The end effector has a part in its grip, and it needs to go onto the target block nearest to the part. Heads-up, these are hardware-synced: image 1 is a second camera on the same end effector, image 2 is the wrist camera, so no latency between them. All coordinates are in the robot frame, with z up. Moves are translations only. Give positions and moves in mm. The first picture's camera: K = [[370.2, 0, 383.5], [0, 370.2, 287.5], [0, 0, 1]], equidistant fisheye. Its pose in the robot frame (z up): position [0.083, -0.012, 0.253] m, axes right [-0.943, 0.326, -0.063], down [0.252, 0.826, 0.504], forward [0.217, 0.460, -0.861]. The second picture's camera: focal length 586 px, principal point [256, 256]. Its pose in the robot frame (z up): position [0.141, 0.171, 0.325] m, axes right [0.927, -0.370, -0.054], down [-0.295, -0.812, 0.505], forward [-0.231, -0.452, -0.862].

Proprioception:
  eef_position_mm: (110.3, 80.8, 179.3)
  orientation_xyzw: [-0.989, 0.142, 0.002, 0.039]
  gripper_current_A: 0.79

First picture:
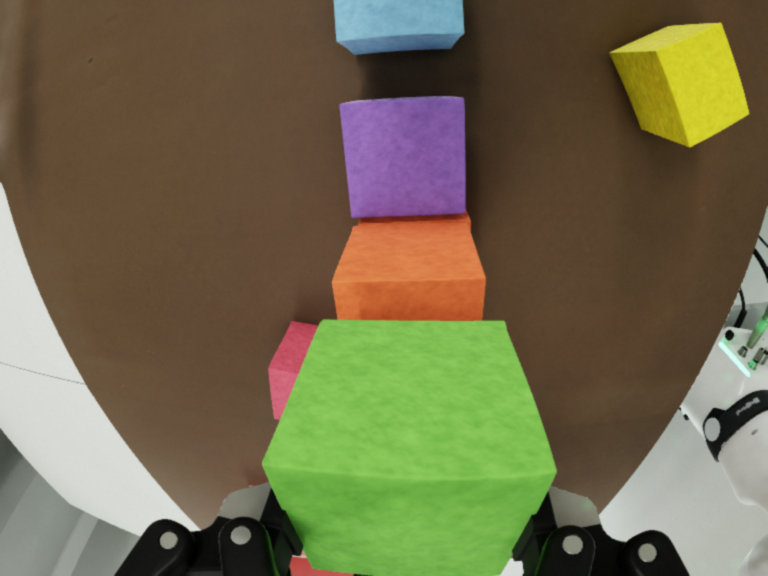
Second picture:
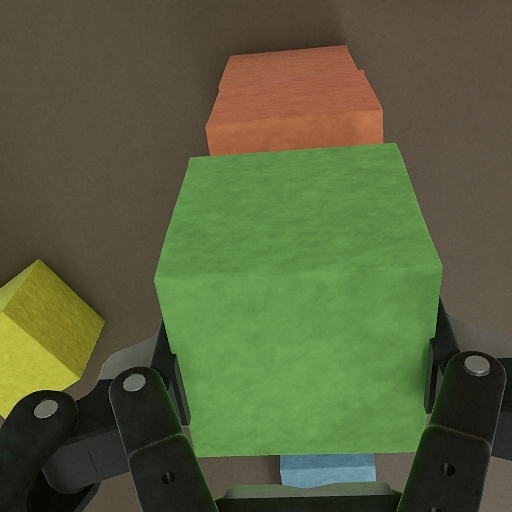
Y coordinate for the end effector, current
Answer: 80.8 mm
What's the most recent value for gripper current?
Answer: 0.79 A
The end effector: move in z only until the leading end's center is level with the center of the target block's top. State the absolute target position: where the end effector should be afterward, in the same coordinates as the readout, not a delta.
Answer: (110.3, 80.8, 150.2)
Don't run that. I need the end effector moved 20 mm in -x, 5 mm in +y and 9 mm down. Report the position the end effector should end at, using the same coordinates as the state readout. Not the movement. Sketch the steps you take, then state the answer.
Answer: Now at (110.3, 80.8, 179.3)
Move by (-20.0, 5.0, -9.0)
x: 110.3 - 20.0 = 90.3
y: 80.8 + 5.0 = 85.8
z: 179.3 - 9.0 = 170.3
Final answer: (90.3, 85.8, 170.3)
